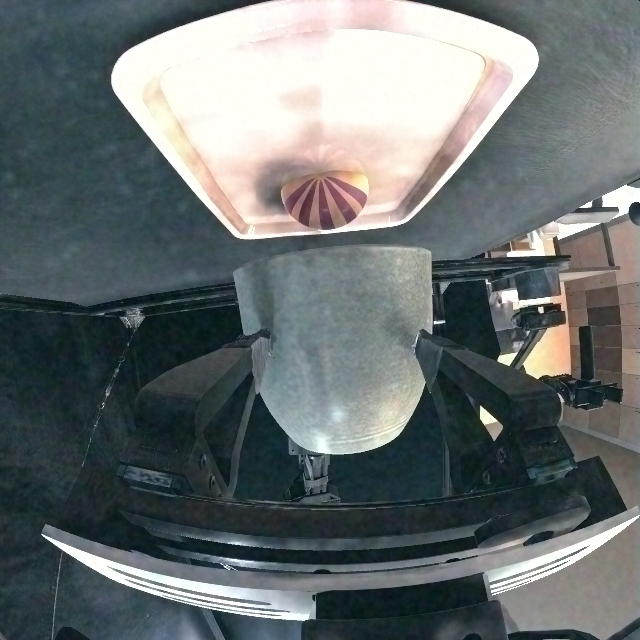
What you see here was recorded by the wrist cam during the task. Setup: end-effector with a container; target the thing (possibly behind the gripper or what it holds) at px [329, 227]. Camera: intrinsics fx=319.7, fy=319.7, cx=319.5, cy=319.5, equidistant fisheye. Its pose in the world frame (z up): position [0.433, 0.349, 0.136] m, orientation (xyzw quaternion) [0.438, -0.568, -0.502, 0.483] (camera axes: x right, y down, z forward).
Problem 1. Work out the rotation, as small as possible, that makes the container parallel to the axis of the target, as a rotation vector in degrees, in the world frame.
[2, 5, 0]

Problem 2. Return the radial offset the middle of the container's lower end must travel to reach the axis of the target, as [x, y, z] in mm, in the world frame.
[5.8, -1.1, 0.0]

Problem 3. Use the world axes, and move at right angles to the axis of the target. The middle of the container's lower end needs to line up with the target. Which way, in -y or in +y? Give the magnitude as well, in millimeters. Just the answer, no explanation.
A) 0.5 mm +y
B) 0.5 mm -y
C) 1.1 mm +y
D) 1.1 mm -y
D

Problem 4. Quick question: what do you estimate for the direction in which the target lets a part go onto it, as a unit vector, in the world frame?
[0.00, 0.00, -1.00]

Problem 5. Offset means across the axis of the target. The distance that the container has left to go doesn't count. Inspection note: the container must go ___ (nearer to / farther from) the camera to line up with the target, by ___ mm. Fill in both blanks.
Nearer to, 5.8 mm

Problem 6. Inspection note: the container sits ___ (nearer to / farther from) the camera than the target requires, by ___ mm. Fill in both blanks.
Farther from, 5.8 mm

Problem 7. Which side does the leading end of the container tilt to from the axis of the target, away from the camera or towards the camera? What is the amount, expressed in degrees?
5 degrees towards

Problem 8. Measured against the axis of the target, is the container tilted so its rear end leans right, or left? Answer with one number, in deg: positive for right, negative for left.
-1

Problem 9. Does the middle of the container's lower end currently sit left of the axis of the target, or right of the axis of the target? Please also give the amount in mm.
0.6 mm left

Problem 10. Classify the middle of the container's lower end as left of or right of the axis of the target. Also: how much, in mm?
0.6 mm left

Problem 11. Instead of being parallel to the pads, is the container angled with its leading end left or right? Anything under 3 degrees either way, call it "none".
left

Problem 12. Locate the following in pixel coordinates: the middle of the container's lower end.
[333, 261]

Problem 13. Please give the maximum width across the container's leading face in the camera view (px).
197

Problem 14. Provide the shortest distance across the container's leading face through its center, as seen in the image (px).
26

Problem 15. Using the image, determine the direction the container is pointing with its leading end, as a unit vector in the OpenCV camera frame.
[-0.09, -0.99, -0.06]

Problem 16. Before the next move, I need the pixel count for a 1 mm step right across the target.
1.6

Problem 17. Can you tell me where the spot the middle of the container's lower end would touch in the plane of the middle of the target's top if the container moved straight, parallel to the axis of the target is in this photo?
[329, 230]

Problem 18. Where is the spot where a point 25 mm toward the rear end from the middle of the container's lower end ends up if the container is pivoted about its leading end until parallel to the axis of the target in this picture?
[337, 300]

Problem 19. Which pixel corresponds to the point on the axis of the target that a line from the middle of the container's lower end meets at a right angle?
[333, 259]
